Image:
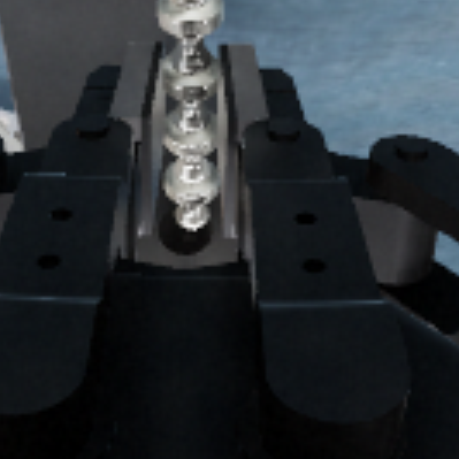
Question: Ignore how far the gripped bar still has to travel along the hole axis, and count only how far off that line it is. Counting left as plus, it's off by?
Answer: -1.6 mm

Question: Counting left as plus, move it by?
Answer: 1.6 mm

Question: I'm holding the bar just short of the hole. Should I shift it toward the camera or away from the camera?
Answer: I should shift it toward the camera.

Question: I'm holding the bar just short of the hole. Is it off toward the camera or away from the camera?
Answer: It's off away from the camera.

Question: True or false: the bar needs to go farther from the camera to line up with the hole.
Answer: False

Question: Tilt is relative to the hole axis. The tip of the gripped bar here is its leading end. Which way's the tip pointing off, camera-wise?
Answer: Toward the camera.
